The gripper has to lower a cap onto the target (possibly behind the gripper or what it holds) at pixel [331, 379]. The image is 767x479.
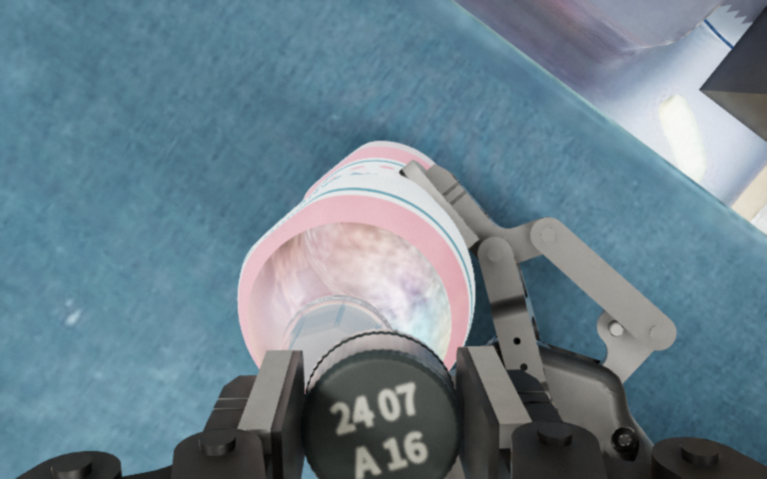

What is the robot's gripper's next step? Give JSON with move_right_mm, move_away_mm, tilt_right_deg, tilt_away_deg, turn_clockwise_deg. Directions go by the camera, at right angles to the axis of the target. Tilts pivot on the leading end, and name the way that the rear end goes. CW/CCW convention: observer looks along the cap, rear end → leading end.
{"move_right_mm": -11.0, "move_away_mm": -0.7, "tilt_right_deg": -3, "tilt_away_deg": 8, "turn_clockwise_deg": 0}
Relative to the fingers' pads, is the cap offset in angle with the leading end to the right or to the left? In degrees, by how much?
0 degrees
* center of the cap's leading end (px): (380, 402)
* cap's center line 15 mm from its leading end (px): (381, 425)
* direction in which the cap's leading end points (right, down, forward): [-0.02, -0.08, 1.00]
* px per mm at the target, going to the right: 4.7
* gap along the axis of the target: 4.6 mm
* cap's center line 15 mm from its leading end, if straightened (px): (375, 435)
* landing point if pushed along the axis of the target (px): (381, 393)
